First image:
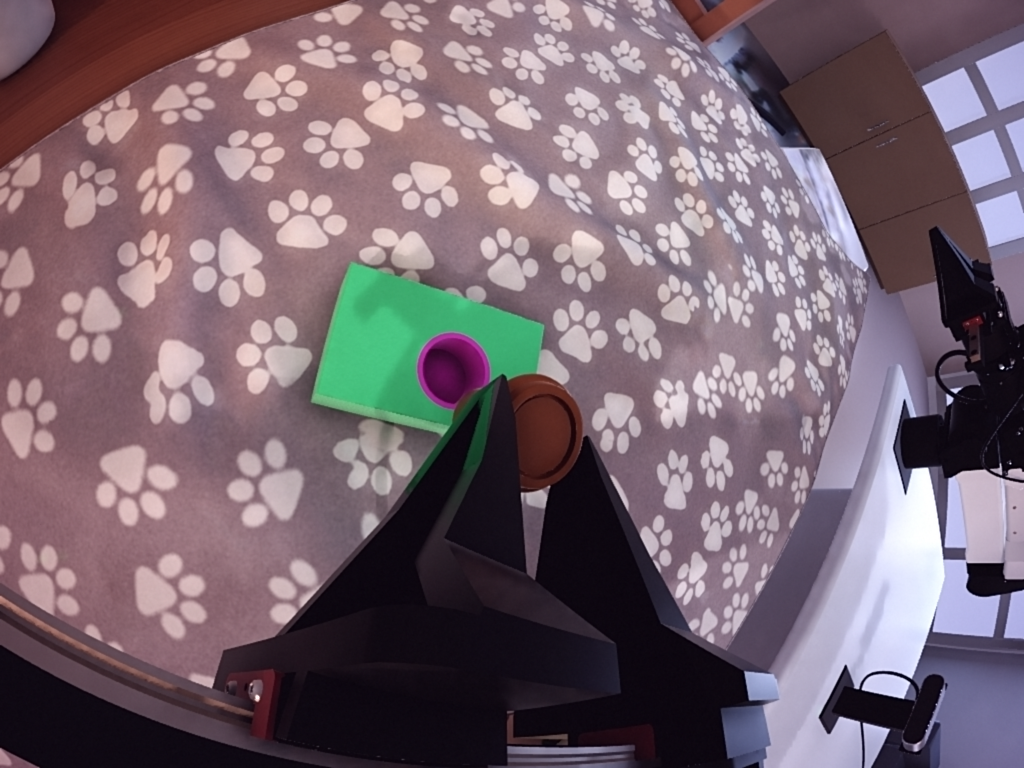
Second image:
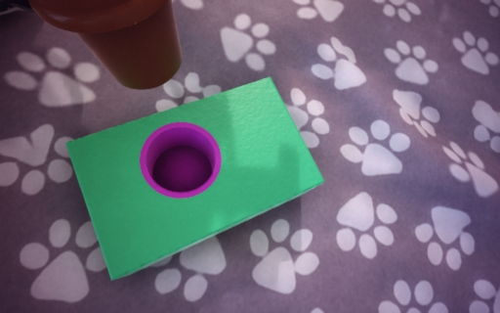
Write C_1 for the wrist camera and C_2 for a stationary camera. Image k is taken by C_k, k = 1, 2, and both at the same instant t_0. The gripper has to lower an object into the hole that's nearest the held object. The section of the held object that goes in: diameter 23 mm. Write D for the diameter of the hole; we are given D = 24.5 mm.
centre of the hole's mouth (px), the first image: (454, 370)
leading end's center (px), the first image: (479, 420)
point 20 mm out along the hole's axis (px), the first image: (475, 360)
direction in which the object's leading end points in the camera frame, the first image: [-0.54, -0.06, 0.84]
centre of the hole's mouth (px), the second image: (181, 158)
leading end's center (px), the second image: (148, 63)
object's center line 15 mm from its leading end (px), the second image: (127, 20)
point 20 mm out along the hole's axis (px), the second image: (179, 138)
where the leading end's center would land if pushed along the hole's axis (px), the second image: (158, 111)
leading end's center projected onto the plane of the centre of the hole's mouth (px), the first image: (446, 426)
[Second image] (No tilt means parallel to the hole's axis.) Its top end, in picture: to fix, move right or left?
right
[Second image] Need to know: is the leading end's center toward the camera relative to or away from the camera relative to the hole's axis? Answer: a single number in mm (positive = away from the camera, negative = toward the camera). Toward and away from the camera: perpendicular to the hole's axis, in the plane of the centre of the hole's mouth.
+20
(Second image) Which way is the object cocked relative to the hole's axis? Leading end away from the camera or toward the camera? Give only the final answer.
toward
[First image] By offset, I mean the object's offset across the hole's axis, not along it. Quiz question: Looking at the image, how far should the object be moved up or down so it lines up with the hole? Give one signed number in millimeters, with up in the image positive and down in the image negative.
+18 mm
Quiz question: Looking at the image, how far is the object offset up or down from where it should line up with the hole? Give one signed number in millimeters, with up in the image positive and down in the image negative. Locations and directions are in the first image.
-18 mm
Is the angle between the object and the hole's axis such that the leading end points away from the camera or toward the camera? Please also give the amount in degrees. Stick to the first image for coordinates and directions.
2 degrees toward
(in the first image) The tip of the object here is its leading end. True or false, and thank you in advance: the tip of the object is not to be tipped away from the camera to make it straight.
False
